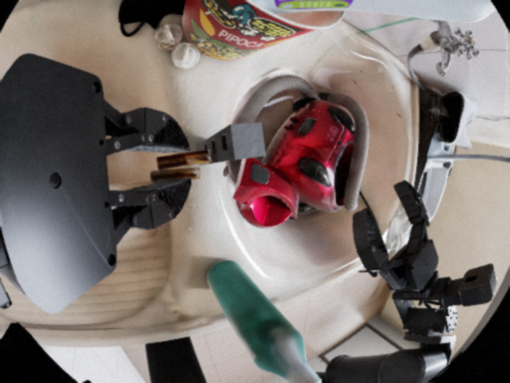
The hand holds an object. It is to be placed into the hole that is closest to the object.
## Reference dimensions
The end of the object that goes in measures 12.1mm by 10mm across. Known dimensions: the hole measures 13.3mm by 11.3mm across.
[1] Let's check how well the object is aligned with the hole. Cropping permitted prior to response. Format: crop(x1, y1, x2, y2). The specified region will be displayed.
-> crop(160, 110, 260, 210)
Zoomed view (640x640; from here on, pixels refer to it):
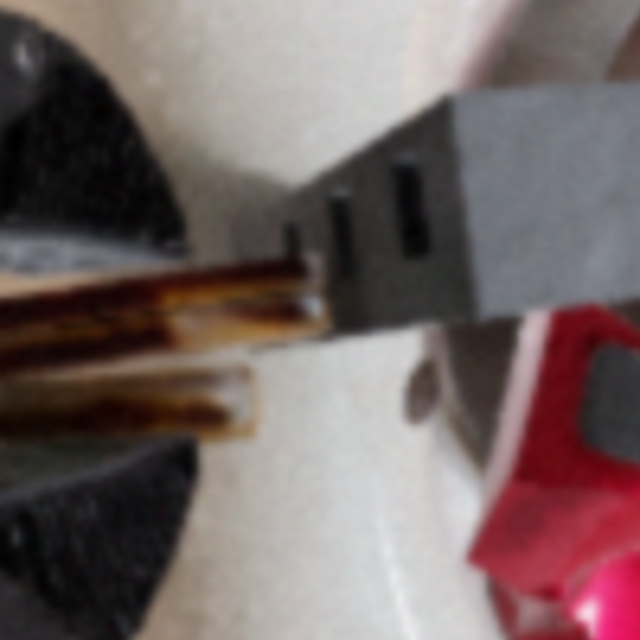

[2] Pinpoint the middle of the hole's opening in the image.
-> (342, 235)

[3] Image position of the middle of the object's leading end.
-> (321, 294)

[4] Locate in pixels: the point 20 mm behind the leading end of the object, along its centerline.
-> (196, 311)

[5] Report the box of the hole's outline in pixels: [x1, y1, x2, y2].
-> [328, 187, 358, 281]

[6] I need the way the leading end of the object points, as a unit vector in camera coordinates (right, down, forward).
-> [0.90, -0.17, 0.41]

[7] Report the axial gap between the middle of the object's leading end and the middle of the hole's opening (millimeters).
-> 2.5

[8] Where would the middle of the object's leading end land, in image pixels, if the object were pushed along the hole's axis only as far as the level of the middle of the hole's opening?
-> (336, 292)

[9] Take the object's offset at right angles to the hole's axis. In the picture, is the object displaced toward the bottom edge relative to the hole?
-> Yes

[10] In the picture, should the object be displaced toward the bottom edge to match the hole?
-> No

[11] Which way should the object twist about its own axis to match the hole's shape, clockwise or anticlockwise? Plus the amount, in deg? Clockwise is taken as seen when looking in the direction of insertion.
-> Hard to tell from this view: probably between 15° clockwise and 25° anticlockwise. A closer look or another angle would help.

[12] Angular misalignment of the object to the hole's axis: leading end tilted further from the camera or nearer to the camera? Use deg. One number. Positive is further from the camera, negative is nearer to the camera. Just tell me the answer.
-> -1

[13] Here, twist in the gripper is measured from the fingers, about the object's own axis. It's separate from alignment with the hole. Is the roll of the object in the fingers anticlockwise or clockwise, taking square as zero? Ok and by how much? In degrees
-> Can't tell exactly from this view: somewhere between 3° clockwise and 36° anticlockwise. I'd look again from closer, or from another side.

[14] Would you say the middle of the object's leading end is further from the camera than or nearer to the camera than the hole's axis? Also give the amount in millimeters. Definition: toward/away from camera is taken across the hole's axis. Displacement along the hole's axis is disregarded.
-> Hard to tell from this view: probably between 5.0 mm further and 21.0 mm further. A closer look or another angle would help.
